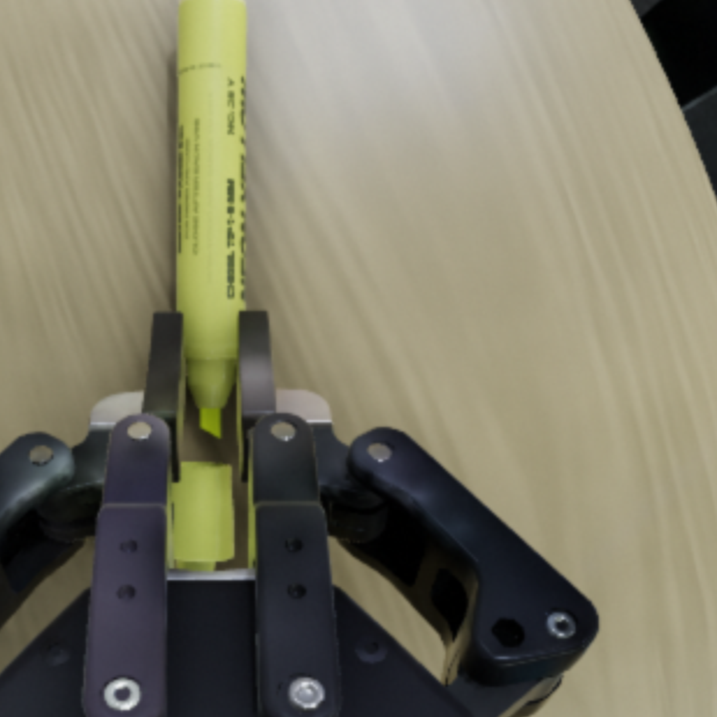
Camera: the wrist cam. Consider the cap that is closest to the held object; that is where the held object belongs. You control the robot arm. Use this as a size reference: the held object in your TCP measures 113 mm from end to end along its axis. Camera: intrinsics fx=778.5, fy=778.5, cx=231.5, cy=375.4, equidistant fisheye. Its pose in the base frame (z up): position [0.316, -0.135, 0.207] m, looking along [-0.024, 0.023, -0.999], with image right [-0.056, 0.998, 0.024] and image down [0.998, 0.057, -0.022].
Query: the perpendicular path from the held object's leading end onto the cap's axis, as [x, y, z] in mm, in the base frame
[0.0, -2.9, 2.2]

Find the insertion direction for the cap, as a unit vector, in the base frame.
[1.00, 0.00, 0.00]

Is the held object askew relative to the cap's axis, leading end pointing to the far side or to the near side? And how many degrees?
far side, 4°

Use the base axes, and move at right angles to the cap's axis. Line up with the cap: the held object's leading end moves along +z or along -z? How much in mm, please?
Hard to tell from this view: probably between 2 mm -z and 25 mm +z. A closer look or another angle would help.

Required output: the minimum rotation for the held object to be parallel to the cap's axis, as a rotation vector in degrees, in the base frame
[0, -4, -3]

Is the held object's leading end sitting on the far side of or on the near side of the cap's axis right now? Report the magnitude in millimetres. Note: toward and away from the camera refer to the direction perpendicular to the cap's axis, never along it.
Unclear from this view: probably between 8 mm to the near side and 19 mm to the far side. A closer look or another angle would help.

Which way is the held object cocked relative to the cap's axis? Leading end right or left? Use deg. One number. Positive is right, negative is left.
3

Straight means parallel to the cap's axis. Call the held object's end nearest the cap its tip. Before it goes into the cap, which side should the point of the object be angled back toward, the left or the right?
It should be angled back toward the left.
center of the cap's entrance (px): [201, 464]
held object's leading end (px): [214, 437]
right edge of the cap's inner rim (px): [228, 466]
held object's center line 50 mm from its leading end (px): [214, 234]
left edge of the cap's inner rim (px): [174, 462]
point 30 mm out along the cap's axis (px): [208, 341]
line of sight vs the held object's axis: 83°
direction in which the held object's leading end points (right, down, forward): [0.00, 1.00, 0.04]
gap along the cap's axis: 7 mm
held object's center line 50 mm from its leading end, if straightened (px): [226, 237]
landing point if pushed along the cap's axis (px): [213, 464]
